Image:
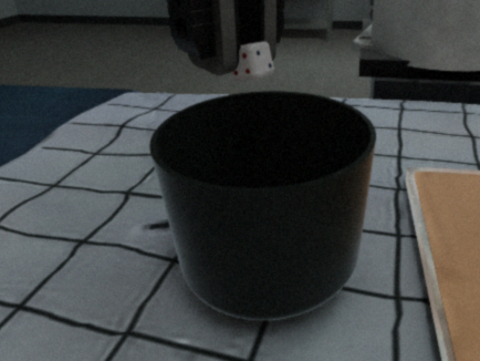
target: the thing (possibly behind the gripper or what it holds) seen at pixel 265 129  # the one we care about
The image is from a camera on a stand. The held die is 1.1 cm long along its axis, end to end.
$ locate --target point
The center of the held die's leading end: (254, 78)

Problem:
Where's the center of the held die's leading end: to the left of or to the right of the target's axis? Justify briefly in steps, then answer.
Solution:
Lower end at (254, 78), target at (265, 129)
Gap along the axis ≈ 17.6 mm
Pushed straight in, it lands at (257, 126)
Its miss has a component of 8.7 px to the left
Scale that way ≈ 2.9 px/mm
Offset = 8.7 / 2.9 = 3.0 mm
So: Left
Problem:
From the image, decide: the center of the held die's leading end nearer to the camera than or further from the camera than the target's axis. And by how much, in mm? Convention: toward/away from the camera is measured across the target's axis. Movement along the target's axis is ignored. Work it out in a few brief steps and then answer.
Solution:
Lower end at (254, 78), target at (265, 129)
Gap along the axis ≈ 17.6 mm
Pushed straight in, it lands at (257, 126)
Its miss has a component of 3.9 px further from the camera
Scale that way ≈ 1.23 px/mm
Offset = 3.9 / 1.23 = 3.2 mm
So: 3.2 mm further
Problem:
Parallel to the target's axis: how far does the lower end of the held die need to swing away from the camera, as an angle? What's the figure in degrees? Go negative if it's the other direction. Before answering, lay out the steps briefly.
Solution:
If it were straight, the held die would be seen about 71° from end-on
It's seen about 84° from end-on
Its back end leans 84 - 71 = 13° further from the camera, so its lower end points nearer to the camera
So: 13
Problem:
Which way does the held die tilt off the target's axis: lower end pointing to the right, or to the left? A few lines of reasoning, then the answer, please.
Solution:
Lower end at (254, 78)
10 mm back along its center line: (247, 48)
If it were straight, that would be at (252, 48)
The difference has a component of 4.8 px to the left
At about 3.11 px/mm, that's 4.8 / 3.11 = 1.5 mm
Its back end leans asin(1.5 / 10) = 9° that way, so its lower end points to the right
So: Right
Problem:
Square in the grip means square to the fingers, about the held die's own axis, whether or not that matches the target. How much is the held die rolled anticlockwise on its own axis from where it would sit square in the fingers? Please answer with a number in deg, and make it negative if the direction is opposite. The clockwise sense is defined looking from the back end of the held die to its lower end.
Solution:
17
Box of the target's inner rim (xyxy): [156, 92, 370, 188]
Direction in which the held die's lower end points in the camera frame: [0.18, 0.96, 0.24]
